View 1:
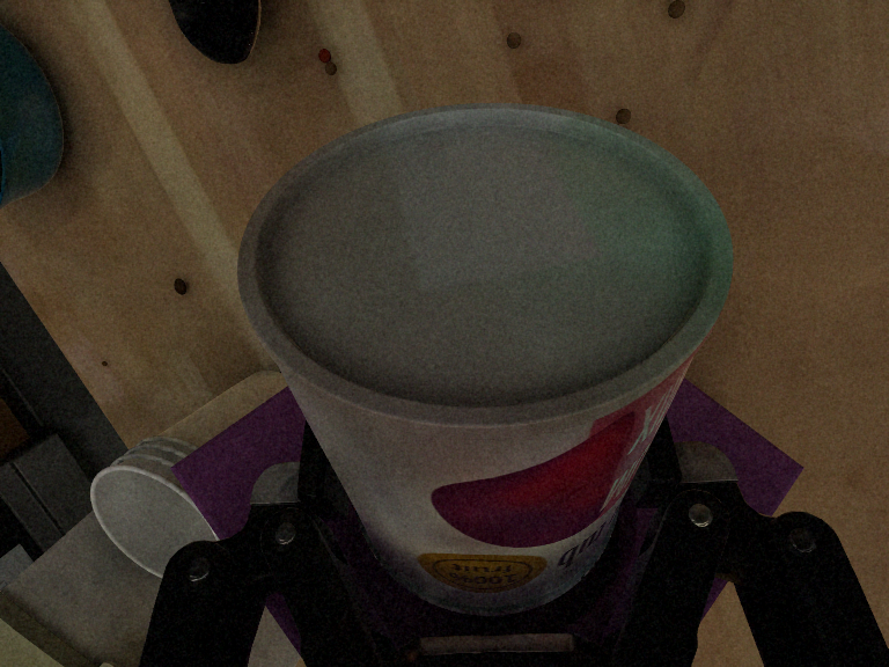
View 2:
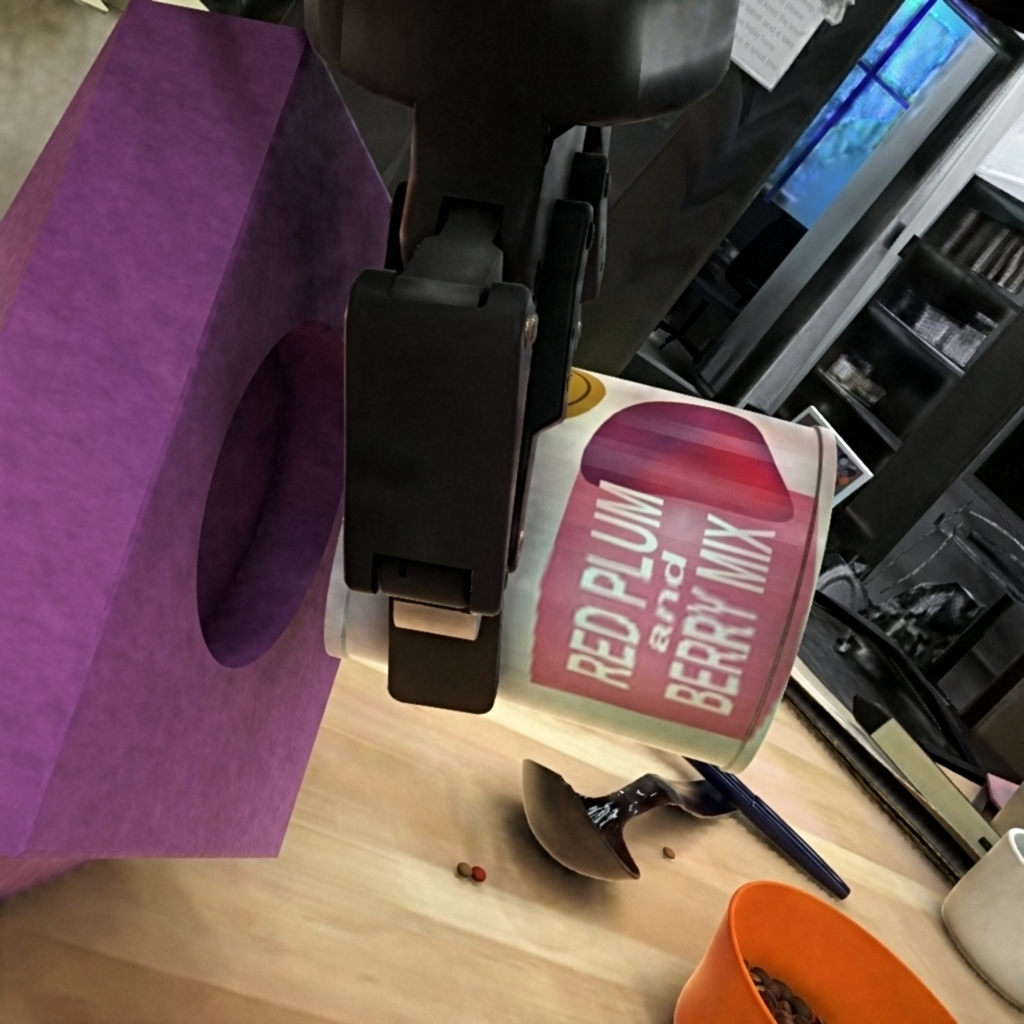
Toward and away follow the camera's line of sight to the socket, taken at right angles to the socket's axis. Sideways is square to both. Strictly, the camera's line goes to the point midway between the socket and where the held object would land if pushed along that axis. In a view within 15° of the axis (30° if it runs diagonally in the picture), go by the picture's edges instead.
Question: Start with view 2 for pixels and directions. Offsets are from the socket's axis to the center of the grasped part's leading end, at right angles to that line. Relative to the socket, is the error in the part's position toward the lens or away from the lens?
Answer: Away from the lens
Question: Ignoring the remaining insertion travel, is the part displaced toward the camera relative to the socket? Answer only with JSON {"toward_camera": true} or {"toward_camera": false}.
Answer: {"toward_camera": false}
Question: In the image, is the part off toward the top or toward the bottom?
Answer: Top
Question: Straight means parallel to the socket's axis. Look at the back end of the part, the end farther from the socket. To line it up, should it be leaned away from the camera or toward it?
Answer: Toward it
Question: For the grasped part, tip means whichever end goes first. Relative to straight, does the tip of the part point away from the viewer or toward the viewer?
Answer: toward
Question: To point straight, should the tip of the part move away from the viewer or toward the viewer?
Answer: away
